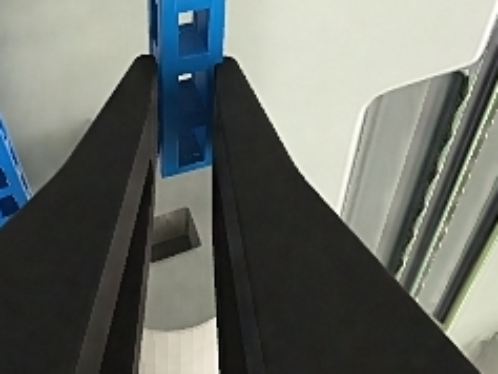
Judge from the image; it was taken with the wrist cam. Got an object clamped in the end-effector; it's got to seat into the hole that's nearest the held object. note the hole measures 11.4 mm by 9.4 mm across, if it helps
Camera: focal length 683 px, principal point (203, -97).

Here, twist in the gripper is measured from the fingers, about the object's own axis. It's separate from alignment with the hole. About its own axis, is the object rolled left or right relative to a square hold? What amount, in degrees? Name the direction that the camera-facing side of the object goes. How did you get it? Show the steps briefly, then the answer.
Across its leading end, its midline runs from (156, 161) to (211, 146)
Square in the fingers, that would run from (155, 153) to (213, 154)
So it's rolled about 19° right
=> 19° right
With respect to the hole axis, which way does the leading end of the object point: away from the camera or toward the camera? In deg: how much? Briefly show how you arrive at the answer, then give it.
If it were straight, the object would be seen about 33° from end-on
It's seen about 41° from end-on
Its back end leans 41 - 33 = 8° away from the camera, so its leading end points toward the camera
=> 8° toward
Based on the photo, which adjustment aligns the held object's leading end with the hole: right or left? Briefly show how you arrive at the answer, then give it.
Leading end at (184, 153), hole at (169, 233)
Gap along the axis ≈ 40.9 mm
Pushed straight in, it lands at (184, 269)
Its miss has a component of 13.8 px right
Scale that way ≈ 4.79 px/mm
Offset = 13.8 / 4.79 = 2.9 mm
=> Left
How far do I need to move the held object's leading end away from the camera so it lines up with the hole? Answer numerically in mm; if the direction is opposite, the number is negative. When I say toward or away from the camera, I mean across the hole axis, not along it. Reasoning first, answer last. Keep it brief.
Leading end at (184, 153), hole at (169, 233)
Gap along the axis ≈ 40.9 mm
Pushed straight in, it lands at (184, 269)
Its miss has a component of 36.3 px toward the camera
Scale that way ≈ 4.82 px/mm
Offset = 36.3 / 4.82 = 7.5 mm
=> +7.5
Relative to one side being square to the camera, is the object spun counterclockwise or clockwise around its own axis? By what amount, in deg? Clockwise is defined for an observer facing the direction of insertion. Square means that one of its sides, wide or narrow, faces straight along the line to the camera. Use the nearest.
18° counterclockwise
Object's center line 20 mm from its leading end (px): (185, 64)
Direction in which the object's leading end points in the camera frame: [-0.02, 0.87, 0.49]
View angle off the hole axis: 27°
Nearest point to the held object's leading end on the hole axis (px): (167, 116)
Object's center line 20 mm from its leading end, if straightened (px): (184, 77)
